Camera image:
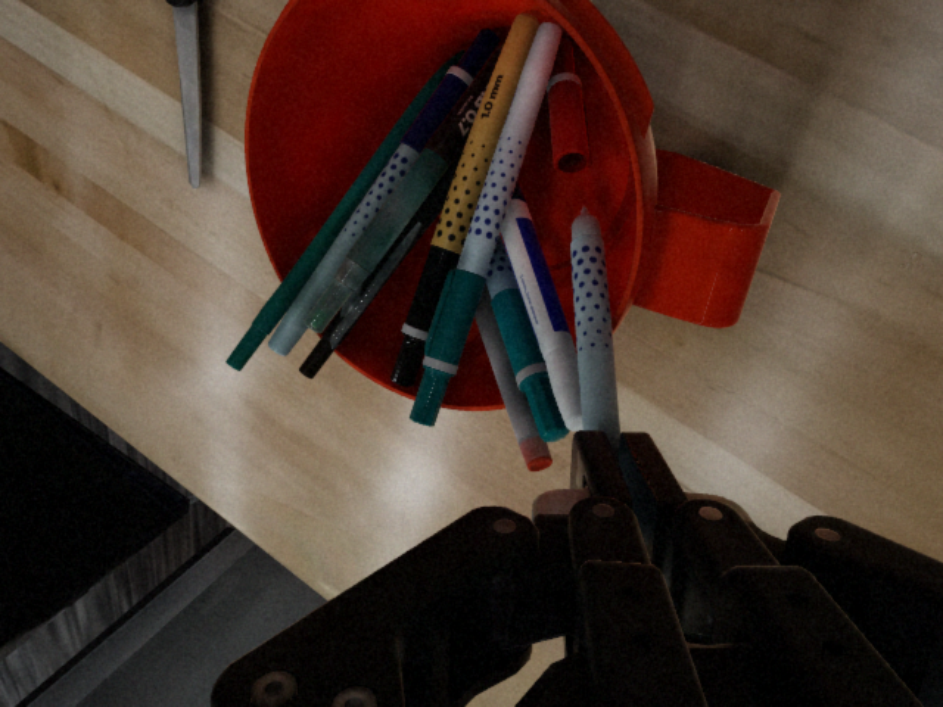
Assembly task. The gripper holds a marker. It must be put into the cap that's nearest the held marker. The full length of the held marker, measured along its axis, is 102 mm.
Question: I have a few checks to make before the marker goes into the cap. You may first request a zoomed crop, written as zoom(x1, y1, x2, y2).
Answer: zoom(490, 140, 660, 310)
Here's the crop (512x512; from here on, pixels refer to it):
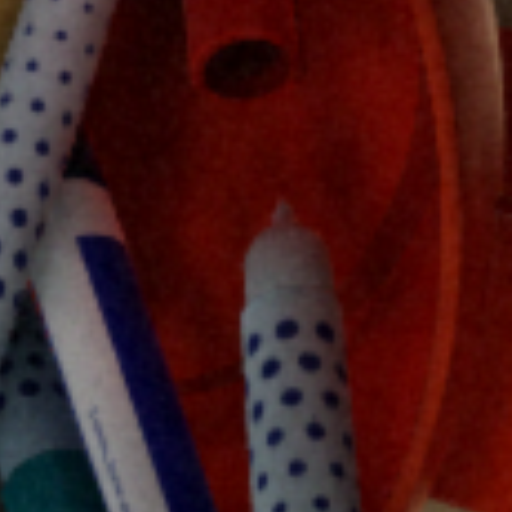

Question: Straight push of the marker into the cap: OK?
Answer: Not yet. Tilt the marker's tail end 3.5 degrees to the far side, pivoting on its leading end. Move the marker 2.3 mm left and 2.6 mm to the near side. Then slide it straight in.

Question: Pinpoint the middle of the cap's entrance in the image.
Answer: [246, 70]

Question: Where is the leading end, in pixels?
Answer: [282, 200]

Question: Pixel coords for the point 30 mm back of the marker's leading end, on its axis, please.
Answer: [301, 441]

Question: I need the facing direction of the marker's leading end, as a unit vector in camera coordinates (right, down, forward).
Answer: [0.02, -0.88, 0.48]

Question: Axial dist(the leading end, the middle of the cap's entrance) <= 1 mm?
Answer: No

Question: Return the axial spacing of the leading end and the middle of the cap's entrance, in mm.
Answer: 15.5 mm

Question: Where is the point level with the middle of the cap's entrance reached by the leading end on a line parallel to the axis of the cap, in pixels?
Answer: [270, 83]

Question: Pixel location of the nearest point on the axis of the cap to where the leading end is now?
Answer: [258, 188]
